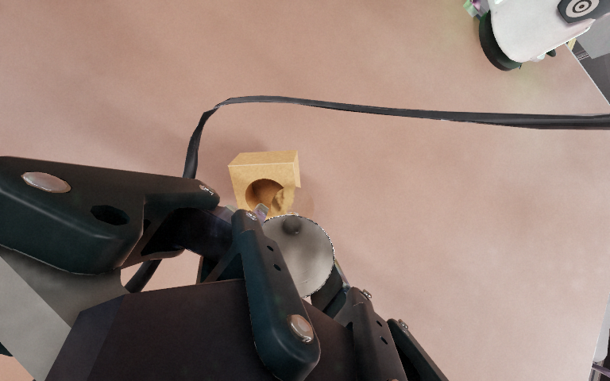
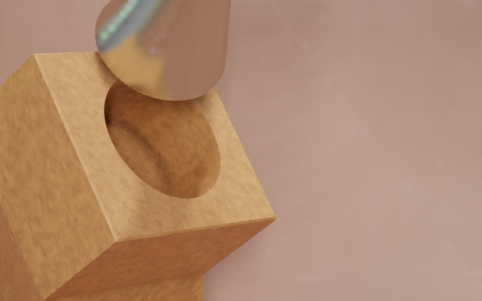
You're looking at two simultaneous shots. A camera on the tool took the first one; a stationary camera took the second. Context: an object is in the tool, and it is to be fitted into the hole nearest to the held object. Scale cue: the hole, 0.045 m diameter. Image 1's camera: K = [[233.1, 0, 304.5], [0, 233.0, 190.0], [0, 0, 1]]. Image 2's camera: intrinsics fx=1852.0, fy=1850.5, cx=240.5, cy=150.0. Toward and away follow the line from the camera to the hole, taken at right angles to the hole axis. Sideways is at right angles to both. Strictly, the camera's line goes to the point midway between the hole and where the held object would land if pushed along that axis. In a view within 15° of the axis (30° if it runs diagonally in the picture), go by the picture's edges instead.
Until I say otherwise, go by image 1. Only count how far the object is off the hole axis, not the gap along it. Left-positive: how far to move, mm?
28.0 mm

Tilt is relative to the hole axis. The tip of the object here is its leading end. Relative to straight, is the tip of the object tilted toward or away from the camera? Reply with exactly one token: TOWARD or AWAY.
AWAY

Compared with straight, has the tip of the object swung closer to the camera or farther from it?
farther

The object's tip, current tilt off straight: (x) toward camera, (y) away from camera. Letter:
y
